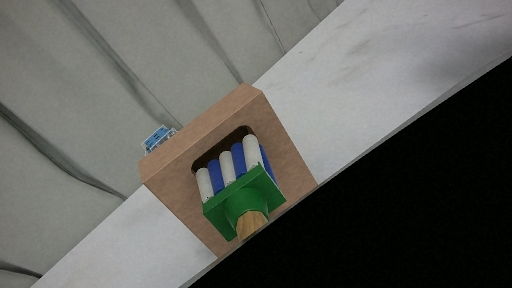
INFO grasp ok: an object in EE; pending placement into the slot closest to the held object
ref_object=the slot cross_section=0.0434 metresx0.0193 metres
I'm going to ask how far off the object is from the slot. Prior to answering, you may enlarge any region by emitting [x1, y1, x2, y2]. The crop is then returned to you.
[140, 80, 340, 280]
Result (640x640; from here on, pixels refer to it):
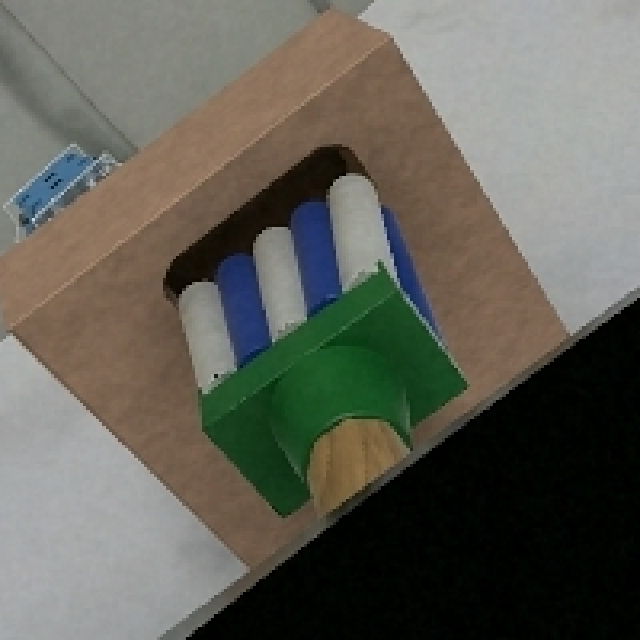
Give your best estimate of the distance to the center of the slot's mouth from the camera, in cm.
19.5 cm
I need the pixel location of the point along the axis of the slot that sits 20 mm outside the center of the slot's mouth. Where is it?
x=311, y=283
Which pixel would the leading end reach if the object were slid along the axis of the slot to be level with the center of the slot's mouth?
x=278, y=251
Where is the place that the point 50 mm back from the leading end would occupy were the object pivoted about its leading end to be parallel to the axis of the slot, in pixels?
x=403, y=398
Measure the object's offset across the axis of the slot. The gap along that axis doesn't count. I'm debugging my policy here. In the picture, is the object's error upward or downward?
Downward
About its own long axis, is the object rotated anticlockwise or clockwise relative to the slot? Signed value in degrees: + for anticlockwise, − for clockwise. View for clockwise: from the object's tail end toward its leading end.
+1
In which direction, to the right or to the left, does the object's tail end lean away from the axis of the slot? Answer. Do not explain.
left
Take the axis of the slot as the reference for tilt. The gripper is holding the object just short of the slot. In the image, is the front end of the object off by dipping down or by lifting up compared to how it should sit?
down
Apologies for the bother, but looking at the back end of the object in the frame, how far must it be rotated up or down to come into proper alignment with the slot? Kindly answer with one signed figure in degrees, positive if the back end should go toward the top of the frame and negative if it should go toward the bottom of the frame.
-2°
